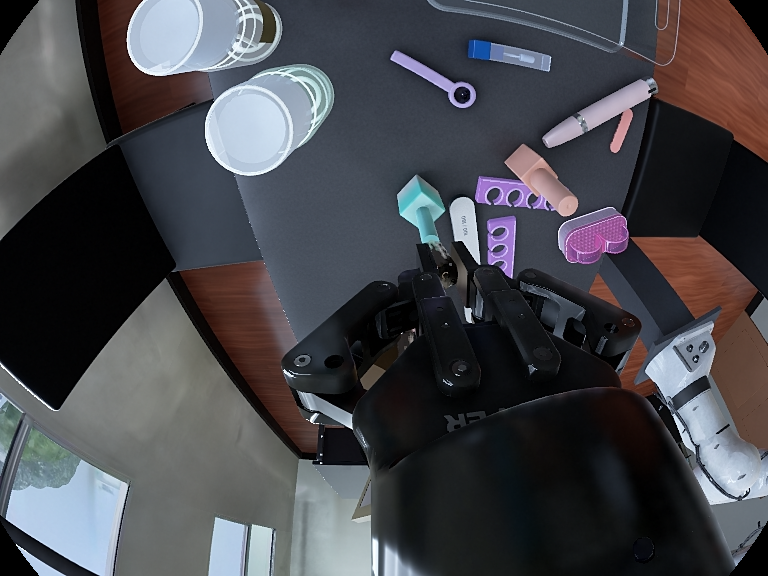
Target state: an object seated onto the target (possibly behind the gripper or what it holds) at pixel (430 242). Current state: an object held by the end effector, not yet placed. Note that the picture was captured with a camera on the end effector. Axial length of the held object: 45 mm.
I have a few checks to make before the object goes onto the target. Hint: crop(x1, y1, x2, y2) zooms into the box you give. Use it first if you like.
crop(390, 210, 490, 310)
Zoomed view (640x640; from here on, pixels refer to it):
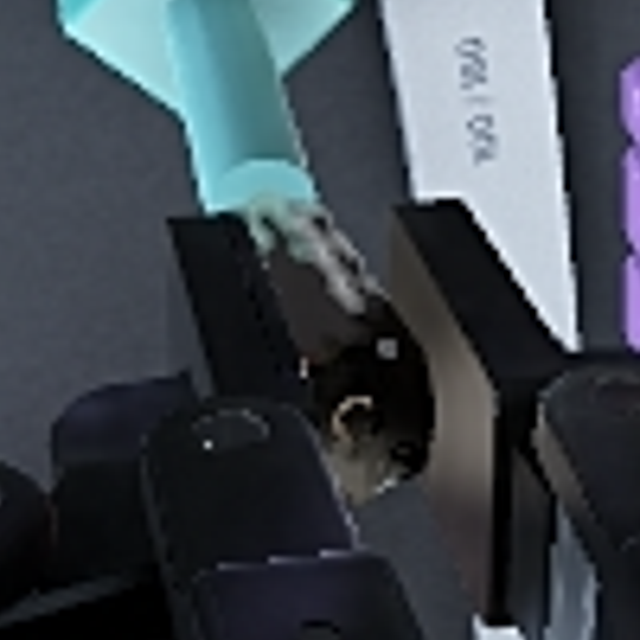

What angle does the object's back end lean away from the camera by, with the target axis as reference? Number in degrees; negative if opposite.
-19

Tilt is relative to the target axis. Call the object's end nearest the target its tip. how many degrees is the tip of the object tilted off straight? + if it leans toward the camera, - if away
-19°
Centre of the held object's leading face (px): (271, 262)
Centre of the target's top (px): (261, 206)
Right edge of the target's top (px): (315, 192)
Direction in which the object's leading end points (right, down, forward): [-0.01, -0.40, 0.92]
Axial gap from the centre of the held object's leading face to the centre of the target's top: 10.1 mm
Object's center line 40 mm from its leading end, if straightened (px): (338, 534)
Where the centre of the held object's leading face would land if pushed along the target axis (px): (257, 206)
